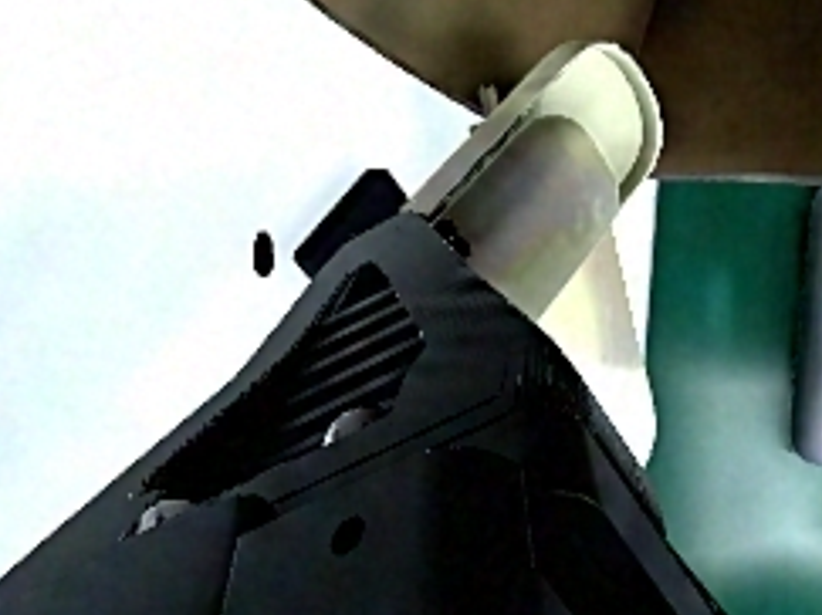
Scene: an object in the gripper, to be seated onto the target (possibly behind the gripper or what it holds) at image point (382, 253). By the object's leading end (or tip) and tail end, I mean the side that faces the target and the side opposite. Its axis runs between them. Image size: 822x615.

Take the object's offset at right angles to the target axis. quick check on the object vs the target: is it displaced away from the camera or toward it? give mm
toward the camera, 5.1 mm
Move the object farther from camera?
Yes
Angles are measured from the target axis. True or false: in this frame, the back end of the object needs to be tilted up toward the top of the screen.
True
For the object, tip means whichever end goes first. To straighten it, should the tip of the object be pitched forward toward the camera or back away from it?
The tip should be pitched forward toward the camera.
